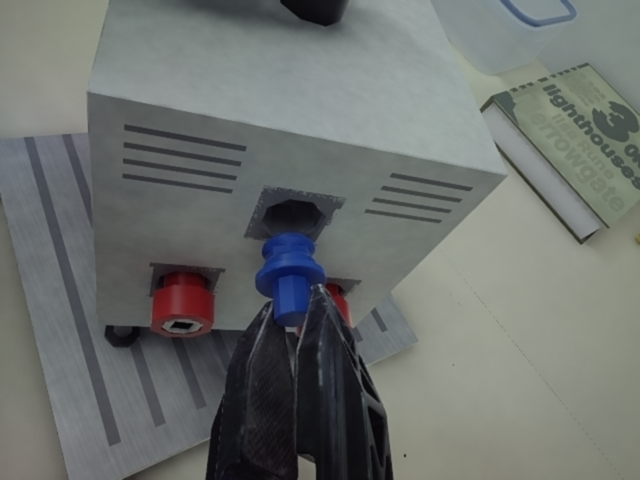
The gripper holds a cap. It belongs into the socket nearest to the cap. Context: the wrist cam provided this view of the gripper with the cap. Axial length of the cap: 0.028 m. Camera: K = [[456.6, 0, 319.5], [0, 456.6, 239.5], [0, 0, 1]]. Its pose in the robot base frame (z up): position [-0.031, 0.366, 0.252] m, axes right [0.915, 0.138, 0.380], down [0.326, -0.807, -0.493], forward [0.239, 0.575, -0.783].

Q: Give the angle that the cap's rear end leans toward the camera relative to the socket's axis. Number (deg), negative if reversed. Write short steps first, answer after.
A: If it were straight, the cap would be seen about 57° from end-on
It's seen about 56° from end-on
Its rear end leans 57 - 56 = 1° toward the camera, so its leading end points away from the camera
Final answer: +1

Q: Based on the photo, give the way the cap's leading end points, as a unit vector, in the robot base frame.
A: [-0.23, 0.97, -0.08]

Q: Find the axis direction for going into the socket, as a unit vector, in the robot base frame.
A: [-0.24, 0.97, -0.06]

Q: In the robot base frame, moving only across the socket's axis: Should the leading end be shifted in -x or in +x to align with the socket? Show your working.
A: Move right ≈ 2.1 mm, along [0.89, 0.25, 0.37]
Move away from the camera ≈ -8.9 mm, along [0.38, 0.04, -0.93]
x: 2.1 × 0.89 + -8.9 × 0.38 = -1.5 mm
Final answer: -x

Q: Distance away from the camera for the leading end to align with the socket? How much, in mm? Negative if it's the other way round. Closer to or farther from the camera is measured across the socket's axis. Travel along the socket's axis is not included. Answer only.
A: -8.9

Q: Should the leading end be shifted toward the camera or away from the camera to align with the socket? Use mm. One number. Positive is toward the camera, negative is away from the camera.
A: +8.9

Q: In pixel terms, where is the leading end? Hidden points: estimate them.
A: (288, 244)

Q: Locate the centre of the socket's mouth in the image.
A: (292, 219)

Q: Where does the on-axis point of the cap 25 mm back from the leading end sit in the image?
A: (293, 311)

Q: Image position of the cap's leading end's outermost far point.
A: (289, 257)

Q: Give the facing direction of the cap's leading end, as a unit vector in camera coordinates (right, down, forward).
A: [-0.10, -0.82, 0.56]

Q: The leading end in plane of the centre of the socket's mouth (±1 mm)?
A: no

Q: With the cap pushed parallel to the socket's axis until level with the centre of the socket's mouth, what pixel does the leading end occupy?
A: (287, 235)
